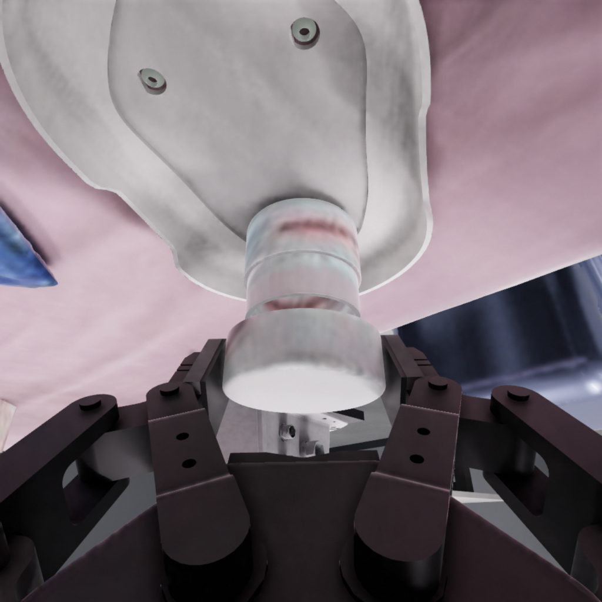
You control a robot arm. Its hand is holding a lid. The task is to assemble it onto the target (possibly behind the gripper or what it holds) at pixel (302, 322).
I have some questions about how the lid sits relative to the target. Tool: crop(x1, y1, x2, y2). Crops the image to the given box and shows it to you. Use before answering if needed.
crop(160, 200, 400, 440)
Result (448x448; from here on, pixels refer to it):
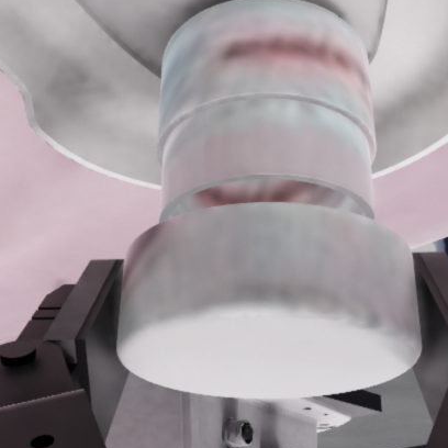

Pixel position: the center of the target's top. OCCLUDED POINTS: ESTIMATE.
(267, 228)

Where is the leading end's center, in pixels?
(268, 267)

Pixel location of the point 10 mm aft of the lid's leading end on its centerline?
(268, 316)

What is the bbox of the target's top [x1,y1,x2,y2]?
[160, 175, 375, 269]

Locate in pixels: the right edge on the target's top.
(376, 226)

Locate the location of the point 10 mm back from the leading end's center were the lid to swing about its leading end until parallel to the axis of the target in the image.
(269, 316)

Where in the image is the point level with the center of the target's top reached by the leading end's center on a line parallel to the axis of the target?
(267, 212)

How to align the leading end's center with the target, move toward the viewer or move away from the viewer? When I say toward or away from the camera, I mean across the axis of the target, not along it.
Away

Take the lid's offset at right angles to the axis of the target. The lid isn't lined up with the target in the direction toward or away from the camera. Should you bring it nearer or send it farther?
Farther

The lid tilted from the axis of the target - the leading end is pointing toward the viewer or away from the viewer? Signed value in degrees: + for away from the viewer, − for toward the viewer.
0
